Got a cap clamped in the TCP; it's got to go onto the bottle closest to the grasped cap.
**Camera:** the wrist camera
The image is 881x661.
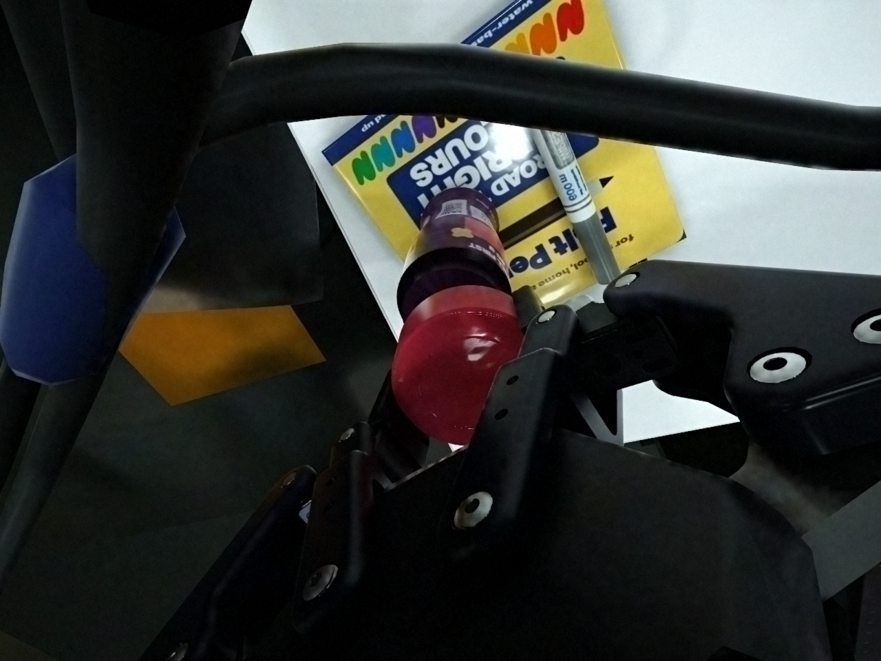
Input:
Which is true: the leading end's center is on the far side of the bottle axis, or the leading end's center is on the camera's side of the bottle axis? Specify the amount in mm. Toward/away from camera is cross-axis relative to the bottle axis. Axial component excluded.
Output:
camera's side, 3.1 mm
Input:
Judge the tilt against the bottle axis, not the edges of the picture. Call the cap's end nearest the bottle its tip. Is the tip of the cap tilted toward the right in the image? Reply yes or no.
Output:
no
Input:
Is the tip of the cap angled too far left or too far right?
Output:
Too far left
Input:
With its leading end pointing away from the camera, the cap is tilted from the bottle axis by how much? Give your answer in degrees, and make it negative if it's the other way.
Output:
8.7
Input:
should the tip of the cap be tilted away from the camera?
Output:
no
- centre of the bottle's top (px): x=452, y=315
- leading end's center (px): x=469, y=352
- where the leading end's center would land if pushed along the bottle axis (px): x=469, y=309
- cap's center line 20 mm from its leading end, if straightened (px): x=468, y=391
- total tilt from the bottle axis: 9.0°
